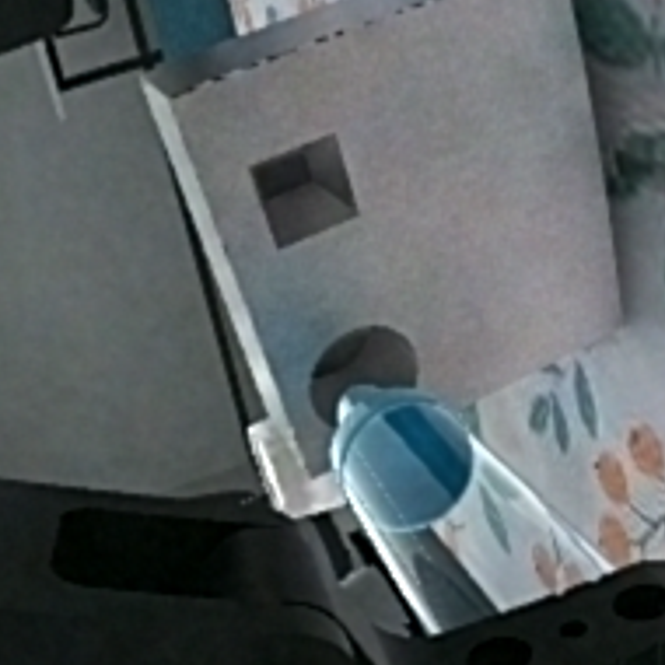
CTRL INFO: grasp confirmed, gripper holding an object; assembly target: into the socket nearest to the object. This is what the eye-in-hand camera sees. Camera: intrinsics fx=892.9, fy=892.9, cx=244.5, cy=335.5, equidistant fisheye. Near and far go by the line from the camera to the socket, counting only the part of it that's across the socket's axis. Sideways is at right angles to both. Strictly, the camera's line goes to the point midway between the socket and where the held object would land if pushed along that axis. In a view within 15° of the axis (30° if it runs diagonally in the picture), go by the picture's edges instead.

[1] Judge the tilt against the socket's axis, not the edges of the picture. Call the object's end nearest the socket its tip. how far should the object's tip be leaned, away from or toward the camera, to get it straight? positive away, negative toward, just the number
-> -15°
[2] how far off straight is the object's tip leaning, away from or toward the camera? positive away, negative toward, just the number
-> +15°
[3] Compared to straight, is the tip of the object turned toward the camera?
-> No
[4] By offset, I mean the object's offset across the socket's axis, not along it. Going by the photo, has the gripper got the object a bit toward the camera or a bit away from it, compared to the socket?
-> A bit away from the camera, 4 mm.
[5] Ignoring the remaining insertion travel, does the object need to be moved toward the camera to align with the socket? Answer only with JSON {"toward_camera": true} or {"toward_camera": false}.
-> {"toward_camera": true}
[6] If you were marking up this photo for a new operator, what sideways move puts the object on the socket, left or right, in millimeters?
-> Right, 5 mm
